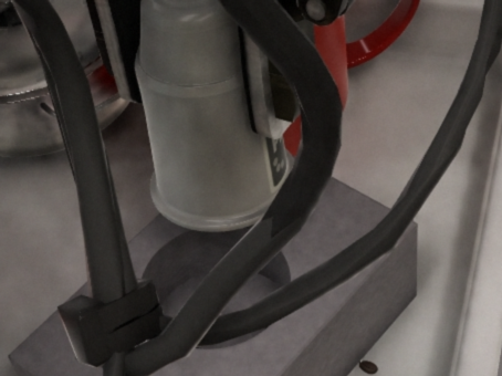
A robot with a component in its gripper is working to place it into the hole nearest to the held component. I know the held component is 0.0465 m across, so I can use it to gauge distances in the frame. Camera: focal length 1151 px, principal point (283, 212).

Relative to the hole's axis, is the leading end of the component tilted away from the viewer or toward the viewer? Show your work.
If it were straight, the component would be seen about 41° from end-on
It's seen about 50° from end-on
Its back end leans 50 - 41 = 9° away from the viewer, so its leading end points toward the viewer
Answer: toward
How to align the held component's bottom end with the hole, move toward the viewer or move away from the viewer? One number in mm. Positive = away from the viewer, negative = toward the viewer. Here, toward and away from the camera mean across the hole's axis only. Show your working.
Leading end at (224, 183), hole at (215, 284)
Gap along the axis ≈ 19.9 mm
Pushed straight in, it lands at (231, 222)
Its miss has a component of 57.2 px away from the viewer
Scale that way ≈ 2.45 px/mm
Offset = 57.2 / 2.45 = 23.3 mm
Answer: -23.3
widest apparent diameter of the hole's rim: 152 px
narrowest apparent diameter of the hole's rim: 122 px
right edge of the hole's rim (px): (289, 269)
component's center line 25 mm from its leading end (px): (213, 120)
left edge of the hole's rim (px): (139, 299)
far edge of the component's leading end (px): (214, 138)
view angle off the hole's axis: 36°
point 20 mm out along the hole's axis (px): (206, 245)
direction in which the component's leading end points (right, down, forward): [0.10, 0.74, 0.67]
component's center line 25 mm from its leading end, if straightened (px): (214, 128)
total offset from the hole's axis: 25.1 mm
